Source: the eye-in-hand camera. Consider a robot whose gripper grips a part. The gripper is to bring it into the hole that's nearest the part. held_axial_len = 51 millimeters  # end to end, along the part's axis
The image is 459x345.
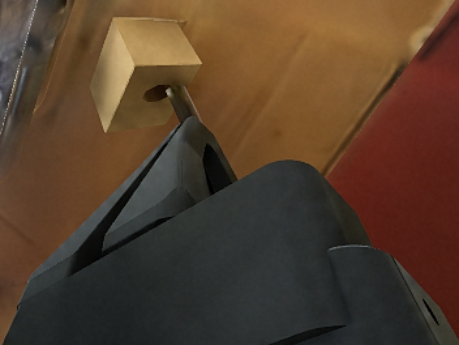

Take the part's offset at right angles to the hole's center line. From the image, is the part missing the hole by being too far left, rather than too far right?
No

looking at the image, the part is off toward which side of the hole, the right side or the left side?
the right side

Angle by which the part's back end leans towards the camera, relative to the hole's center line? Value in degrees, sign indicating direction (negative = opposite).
-8

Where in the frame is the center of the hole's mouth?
(158, 93)

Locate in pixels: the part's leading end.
(174, 87)

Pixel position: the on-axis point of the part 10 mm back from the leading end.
(183, 106)

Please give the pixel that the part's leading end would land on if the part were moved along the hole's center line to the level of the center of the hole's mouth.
(173, 84)

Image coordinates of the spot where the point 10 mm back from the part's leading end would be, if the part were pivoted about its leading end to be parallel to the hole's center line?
(183, 104)

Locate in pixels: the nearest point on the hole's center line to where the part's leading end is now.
(159, 96)

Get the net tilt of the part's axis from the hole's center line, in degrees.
8°
